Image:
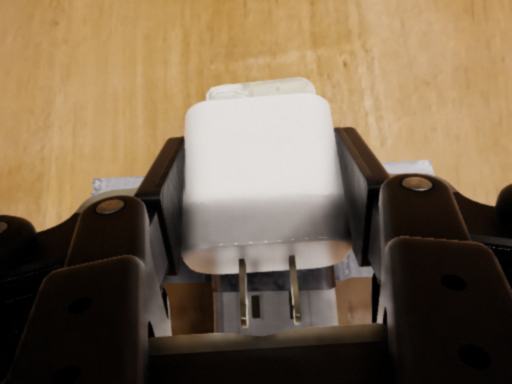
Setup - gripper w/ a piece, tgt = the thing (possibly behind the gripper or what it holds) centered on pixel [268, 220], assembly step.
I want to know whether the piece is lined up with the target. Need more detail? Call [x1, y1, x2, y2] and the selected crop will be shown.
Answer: [200, 110, 450, 360]
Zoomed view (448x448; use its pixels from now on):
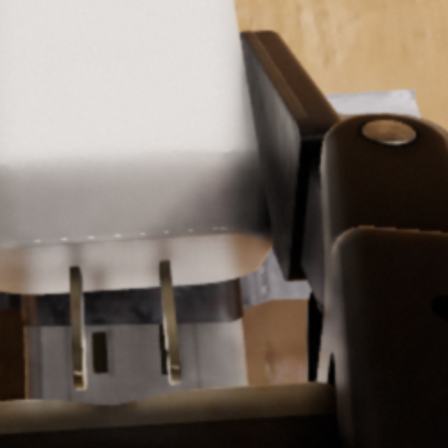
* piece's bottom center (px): x=114, y=171
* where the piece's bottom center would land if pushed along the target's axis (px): x=119, y=183
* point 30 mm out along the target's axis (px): x=106, y=168
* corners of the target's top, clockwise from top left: x=19, y=87, x=214, y=72, x=237, y=322, x=24, y=331
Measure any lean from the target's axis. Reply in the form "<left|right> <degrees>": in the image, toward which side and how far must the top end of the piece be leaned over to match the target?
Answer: left 3.0
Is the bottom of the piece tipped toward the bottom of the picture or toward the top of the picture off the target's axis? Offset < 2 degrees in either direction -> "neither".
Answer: down
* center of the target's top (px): x=122, y=198
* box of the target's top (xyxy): [19, 72, 237, 331]
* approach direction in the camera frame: [0.11, 0.22, 0.97]
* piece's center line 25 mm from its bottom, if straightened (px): x=98, y=138
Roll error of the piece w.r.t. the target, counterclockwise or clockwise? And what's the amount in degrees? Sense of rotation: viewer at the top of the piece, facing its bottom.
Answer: counterclockwise, 1.4 degrees
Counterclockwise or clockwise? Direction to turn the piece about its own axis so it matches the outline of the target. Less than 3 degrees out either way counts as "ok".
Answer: ok
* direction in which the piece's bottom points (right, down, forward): [0.05, 0.42, 0.91]
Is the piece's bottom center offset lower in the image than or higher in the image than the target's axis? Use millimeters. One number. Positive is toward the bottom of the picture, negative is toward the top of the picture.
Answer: -3.0
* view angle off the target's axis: 9.5 degrees
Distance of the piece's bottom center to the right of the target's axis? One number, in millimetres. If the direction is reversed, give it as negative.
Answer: -0.4
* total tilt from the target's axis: 12.4 degrees
